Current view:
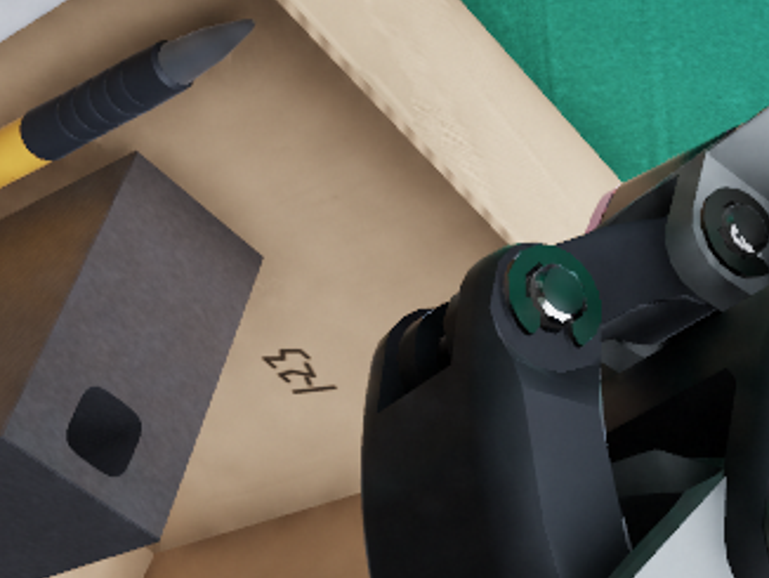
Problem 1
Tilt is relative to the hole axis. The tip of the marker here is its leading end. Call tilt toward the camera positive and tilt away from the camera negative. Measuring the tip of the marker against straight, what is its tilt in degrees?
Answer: -27°
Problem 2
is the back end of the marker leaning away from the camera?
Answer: no
